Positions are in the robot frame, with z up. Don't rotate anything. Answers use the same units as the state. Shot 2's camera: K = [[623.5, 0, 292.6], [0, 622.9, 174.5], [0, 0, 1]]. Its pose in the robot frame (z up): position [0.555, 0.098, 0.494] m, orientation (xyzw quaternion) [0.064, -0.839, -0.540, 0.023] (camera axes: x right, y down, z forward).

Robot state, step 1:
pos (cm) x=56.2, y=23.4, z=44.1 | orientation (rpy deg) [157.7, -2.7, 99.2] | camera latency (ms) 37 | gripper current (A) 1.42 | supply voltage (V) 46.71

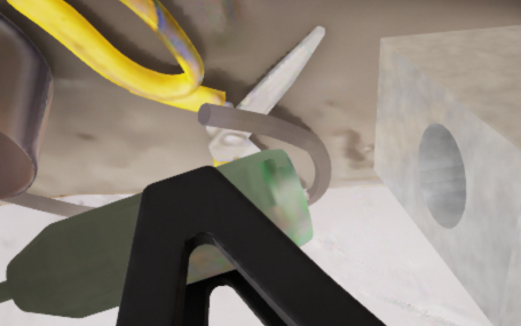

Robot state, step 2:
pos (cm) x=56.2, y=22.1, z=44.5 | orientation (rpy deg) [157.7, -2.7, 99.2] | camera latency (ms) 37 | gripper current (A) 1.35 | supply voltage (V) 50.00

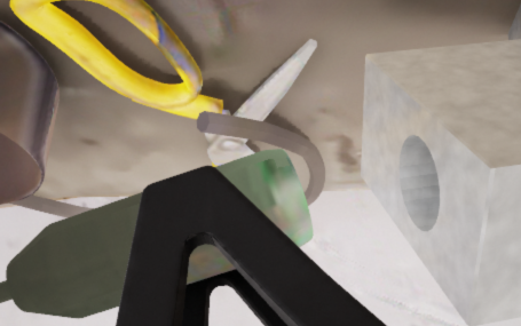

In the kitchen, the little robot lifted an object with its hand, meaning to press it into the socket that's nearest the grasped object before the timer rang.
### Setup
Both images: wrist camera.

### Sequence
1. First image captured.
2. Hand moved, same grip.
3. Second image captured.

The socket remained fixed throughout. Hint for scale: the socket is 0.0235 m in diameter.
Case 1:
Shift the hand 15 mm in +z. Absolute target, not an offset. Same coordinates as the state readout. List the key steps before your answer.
Now at x=56.2, y=22.1, z=44.5
Move by x=0.0, y=0.0, z=1.5
x: 56.2 + 0.0 = 56.2
y: 22.1 + 0.0 = 22.1
z: 44.5 + 1.5 = 46.0
Answer: x=56.2, y=22.1, z=46.0

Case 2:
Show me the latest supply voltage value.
50.00 V
